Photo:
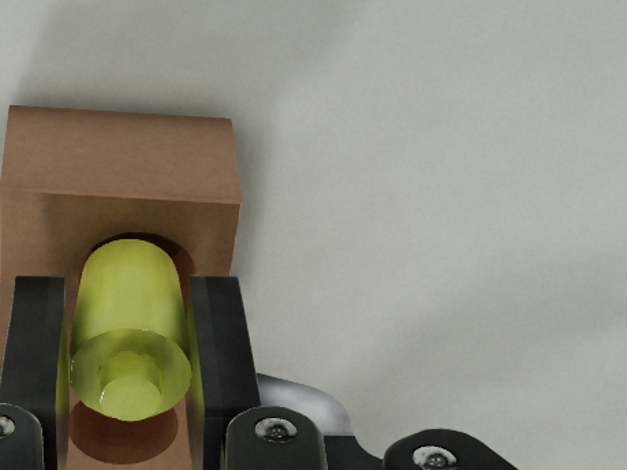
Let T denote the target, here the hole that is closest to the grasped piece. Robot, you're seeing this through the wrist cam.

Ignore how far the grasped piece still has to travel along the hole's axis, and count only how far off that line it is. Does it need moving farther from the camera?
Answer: Yes.
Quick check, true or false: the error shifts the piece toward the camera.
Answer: True
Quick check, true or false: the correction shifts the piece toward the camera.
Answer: False
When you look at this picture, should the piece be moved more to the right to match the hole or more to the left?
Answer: right
